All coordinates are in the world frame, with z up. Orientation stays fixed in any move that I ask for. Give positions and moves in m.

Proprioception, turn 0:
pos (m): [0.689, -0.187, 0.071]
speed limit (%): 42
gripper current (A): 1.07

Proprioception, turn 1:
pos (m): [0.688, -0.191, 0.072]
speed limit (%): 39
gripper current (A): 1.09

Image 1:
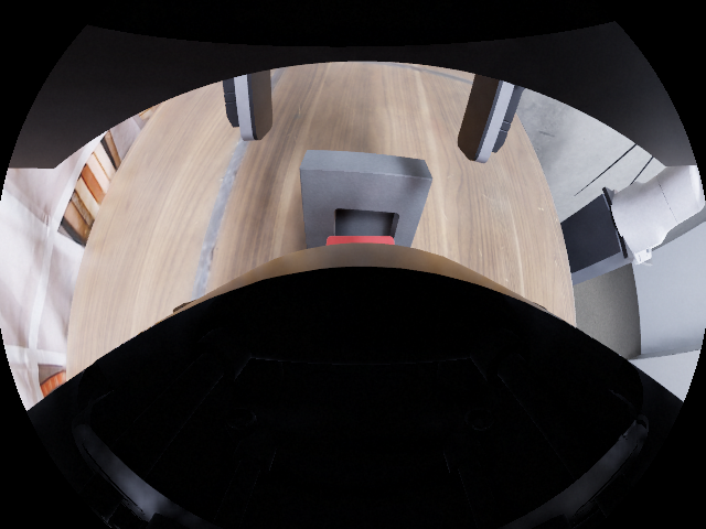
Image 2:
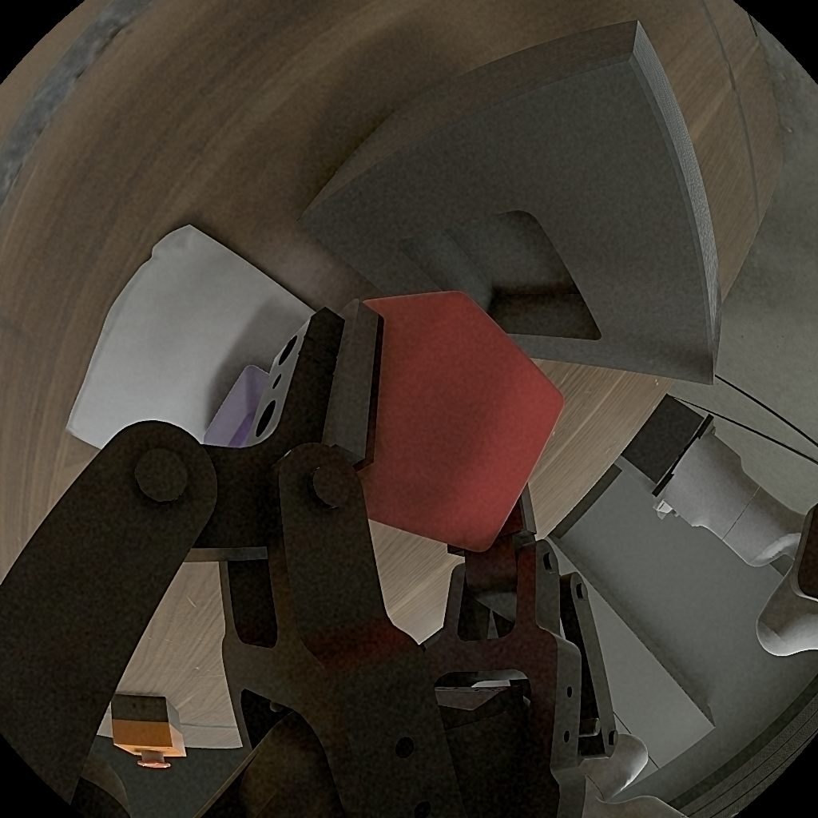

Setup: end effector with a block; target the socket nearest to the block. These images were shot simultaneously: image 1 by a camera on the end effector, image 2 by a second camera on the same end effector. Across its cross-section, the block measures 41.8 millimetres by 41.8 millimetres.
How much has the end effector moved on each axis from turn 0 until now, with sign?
[-0.001, -0.004, 0.001]

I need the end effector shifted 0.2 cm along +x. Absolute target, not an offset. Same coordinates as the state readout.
[0.690, -0.191, 0.072]
